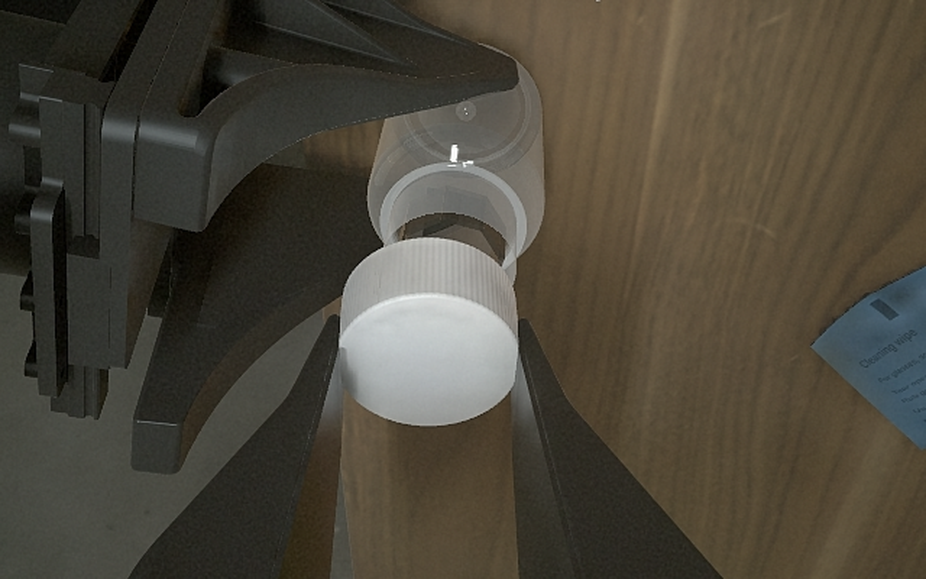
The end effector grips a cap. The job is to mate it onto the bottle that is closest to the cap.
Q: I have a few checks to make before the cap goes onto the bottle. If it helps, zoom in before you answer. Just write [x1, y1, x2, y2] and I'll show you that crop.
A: [240, 90, 580, 430]
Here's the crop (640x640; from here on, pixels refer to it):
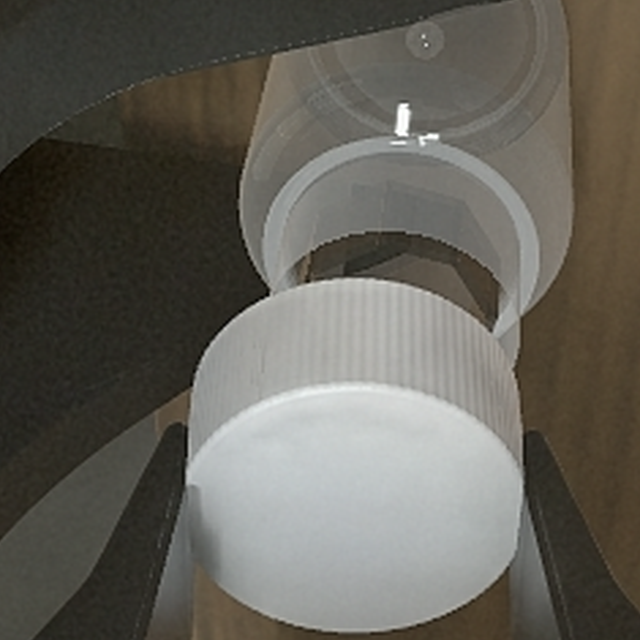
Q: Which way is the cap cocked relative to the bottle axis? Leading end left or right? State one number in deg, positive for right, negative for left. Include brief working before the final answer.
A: Leading end at (355, 407)
10 mm back along its center line: (355, 468)
If it were straight, that would be at (348, 467)
The difference has a component of 6.7 px right
At about 9.18 px/mm, that's 6.7 / 9.18 = 0.7 mm
Its tail end leans asin(0.7 / 10) = 4° that way, so its leading end points left
Answer: -4
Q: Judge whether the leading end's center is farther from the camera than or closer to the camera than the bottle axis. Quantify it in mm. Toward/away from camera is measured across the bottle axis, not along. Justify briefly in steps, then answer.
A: Leading end at (355, 407), bottle at (394, 324)
Gap along the axis ≈ 22.6 mm
Pushed straight on, it lands at (370, 289)
Its miss has a component of 32.4 px closer to the camera
Scale that way ≈ 6.37 px/mm
Offset = 32.4 / 6.37 = 5.1 mm
Answer: 5.1 mm closer
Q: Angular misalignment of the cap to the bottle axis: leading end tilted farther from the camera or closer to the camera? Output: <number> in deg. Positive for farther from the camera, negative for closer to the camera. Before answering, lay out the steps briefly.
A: Leading end at (355, 407)
10 mm back along its center line: (355, 468)
If it were straight, that would be at (348, 467)
The difference has a component of 0.0 px closer to the camera
At about 6.72 px/mm, that's 0.0 / 6.72 = 0.0 mm
Its tail end leans asin(0.0 / 10) = 0° that way
Answer: 0
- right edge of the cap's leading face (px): (517, 417)
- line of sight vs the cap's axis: 41°
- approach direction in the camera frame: [0.05, -0.64, 0.77]
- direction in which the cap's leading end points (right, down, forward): [-0.02, -0.64, 0.77]
